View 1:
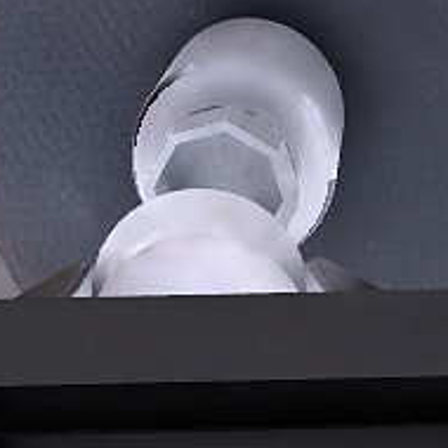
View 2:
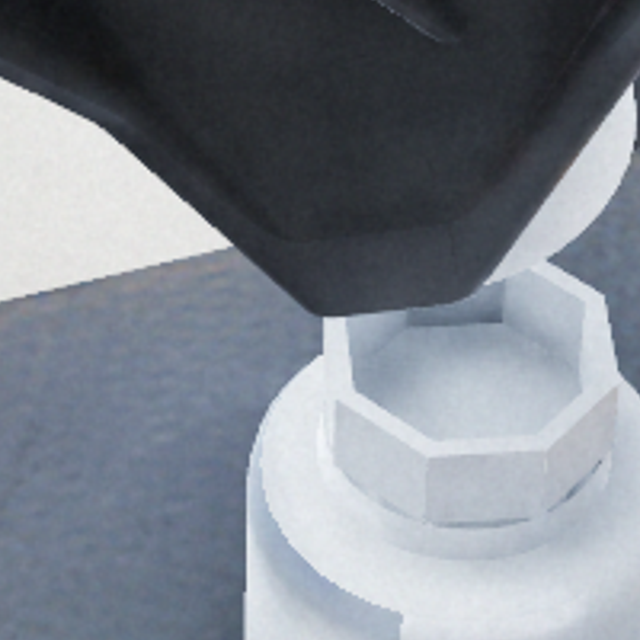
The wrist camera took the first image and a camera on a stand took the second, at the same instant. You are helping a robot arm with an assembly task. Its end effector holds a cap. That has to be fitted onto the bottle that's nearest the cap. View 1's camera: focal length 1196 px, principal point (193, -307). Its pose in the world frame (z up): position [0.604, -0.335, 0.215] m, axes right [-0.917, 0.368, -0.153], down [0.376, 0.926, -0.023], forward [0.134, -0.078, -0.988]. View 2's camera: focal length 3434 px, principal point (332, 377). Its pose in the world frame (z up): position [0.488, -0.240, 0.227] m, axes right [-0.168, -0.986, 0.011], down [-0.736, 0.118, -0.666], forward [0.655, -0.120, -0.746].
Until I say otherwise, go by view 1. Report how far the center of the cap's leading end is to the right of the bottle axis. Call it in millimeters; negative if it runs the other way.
+1.0

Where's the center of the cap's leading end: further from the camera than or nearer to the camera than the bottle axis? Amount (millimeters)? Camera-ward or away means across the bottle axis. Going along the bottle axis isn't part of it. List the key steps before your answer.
View 1: leading end at (199, 283), bottle at (219, 198)
View 2: leading end at (437, 146), bottle at (470, 346)
Let g be the gap along the axis, d the offset away from view 1's camera, and s the offset to the right in view 1
s ≈ 1.0 mm
In view 1 it looks 10.2 mm out along the axis: 0.39 g + 0.92 d - 0.01 s = 10.2
In view 2 it looks 13.4 mm out along the axis: 0.67 g + 0.33 d - 0.66 s = 13.4
Solving: g = 19.6 mm, d = 2.8 mm
So: 2.8 mm further

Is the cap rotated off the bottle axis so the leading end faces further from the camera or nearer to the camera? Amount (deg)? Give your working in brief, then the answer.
Leading end at (199, 283)
10 mm back along its center line: (200, 335)
If it were straight, that would be at (187, 323)
The difference has a component of 7.2 px further from the camera
At about 8.35 px/mm, that's 7.2 / 8.35 = 0.9 mm
Its rear end leans asin(0.9 / 10) = 5° that way, so its leading end points nearer to the camera
So: 5° nearer

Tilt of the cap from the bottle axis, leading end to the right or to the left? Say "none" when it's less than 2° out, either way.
left
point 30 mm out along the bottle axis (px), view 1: (185, 298)
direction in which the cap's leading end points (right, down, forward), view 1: [0.00, -0.12, 0.99]
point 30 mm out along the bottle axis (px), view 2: (489, 38)
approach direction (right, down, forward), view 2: [-0.01, 0.67, 0.75]
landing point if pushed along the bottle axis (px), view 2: (428, 339)
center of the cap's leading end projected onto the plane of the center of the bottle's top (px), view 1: (219, 220)

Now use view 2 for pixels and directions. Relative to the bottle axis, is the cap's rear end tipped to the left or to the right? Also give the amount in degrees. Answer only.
9° left

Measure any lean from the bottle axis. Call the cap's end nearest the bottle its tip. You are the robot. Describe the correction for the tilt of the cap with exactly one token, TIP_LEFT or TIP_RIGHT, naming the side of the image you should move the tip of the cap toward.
TIP_LEFT
